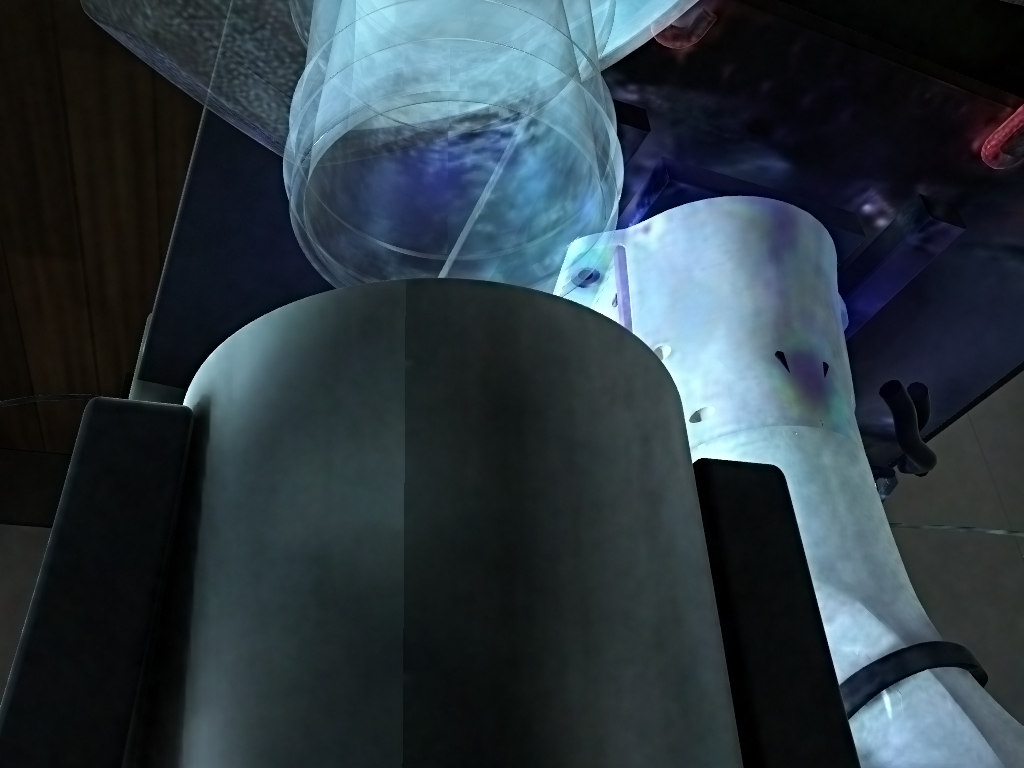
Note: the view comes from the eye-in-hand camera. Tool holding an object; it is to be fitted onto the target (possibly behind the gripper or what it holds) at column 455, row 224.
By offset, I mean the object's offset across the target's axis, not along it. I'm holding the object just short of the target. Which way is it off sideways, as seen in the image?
Left.
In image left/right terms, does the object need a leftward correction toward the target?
No
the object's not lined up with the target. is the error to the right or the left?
to the left
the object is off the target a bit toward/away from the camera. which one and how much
toward, 1.2 mm
